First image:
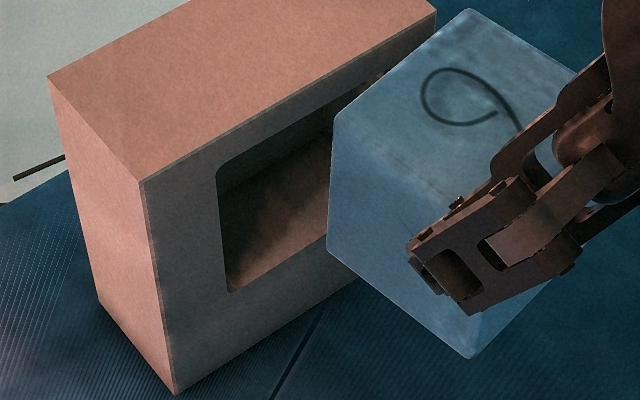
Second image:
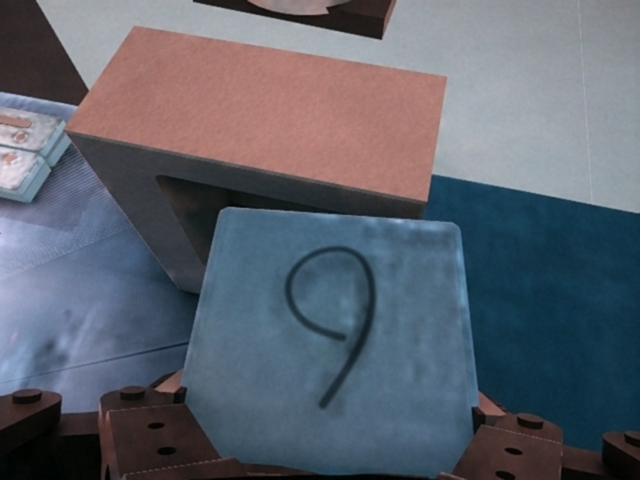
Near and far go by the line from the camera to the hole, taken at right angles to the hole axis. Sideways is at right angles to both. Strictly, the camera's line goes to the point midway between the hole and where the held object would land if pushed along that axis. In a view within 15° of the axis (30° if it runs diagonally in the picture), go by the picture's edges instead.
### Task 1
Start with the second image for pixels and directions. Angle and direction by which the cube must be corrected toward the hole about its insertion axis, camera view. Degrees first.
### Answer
1.7° counterclockwise

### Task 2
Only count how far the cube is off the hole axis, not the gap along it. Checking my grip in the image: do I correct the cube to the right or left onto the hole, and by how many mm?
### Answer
Left, 26.5 mm

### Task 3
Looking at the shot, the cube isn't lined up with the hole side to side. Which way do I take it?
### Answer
Left

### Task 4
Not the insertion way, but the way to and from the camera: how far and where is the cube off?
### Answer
22.1 mm too close to the camera

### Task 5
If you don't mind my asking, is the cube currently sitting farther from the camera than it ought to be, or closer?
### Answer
closer

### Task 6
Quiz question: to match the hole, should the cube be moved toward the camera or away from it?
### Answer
Away from it

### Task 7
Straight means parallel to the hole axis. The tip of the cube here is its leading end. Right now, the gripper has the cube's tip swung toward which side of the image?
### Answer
Left
